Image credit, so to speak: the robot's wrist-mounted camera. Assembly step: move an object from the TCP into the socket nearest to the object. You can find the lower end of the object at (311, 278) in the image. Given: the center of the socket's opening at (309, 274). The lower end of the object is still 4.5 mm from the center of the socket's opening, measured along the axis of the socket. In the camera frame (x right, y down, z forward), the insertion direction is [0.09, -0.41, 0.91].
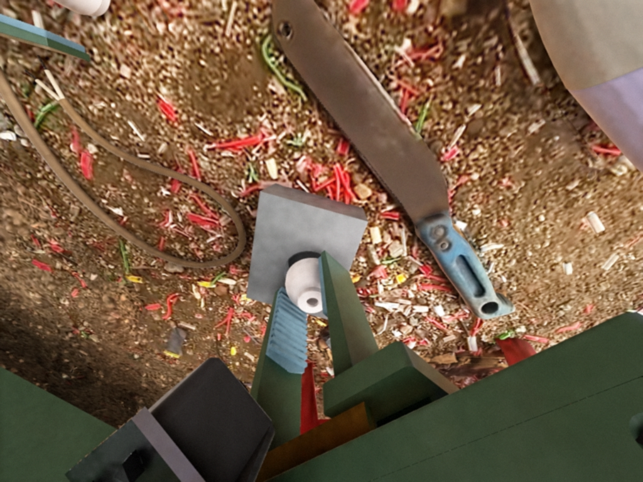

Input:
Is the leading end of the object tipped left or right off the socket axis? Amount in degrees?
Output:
left, 9.3°
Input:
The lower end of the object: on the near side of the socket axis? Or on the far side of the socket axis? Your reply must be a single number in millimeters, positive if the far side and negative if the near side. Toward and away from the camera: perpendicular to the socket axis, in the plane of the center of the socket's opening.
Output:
0.3
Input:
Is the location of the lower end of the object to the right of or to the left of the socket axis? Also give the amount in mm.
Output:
right, 2.1 mm
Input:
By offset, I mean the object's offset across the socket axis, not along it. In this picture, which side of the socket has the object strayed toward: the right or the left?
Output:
It has strayed toward the right.
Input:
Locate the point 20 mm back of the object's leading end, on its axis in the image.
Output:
(312, 299)
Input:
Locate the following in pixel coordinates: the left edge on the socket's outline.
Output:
(284, 268)
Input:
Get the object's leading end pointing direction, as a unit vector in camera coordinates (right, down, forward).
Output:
[-0.07, -0.46, 0.89]
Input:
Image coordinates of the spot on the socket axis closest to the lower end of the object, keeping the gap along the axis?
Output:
(308, 277)
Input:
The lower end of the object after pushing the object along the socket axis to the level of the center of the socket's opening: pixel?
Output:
(312, 275)
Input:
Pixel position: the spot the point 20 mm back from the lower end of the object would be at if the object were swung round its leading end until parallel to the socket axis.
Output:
(307, 298)
